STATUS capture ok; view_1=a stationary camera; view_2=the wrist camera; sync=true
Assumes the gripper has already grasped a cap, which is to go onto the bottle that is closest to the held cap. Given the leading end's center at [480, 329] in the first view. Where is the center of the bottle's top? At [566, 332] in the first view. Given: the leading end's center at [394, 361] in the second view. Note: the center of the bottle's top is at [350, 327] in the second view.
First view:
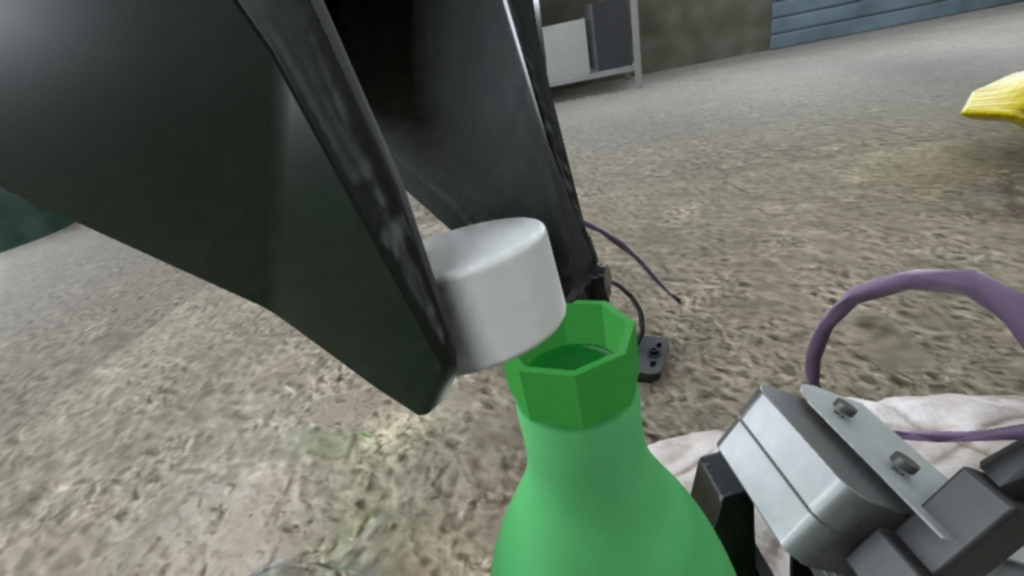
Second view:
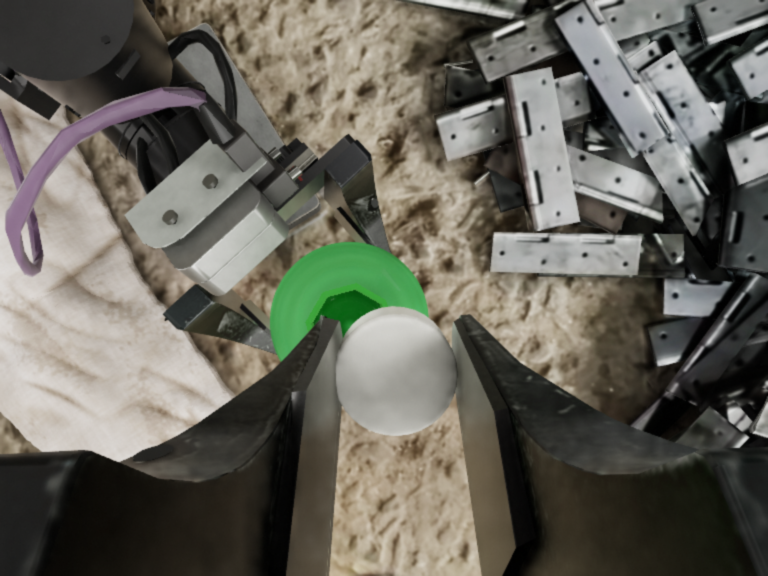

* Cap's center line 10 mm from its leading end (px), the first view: [463, 276]
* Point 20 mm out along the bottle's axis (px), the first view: [549, 229]
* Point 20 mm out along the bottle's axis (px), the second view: [350, 330]
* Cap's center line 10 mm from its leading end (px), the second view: [395, 371]
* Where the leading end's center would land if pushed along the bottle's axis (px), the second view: [392, 359]
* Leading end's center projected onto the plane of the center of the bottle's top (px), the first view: [488, 357]
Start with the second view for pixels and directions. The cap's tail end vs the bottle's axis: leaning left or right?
Left
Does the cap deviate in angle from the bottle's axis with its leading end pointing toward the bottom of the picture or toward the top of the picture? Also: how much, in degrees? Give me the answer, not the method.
Up, 8°
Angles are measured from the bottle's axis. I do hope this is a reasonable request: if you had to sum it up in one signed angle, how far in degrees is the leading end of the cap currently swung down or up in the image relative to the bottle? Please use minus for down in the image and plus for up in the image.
+8°
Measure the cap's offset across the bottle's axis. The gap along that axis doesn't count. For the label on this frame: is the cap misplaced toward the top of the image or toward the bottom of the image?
Bottom
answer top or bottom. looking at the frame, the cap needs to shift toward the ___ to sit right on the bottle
top
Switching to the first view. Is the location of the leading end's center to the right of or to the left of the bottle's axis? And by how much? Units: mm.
Left, 14.4 mm
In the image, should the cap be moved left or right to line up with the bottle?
Right
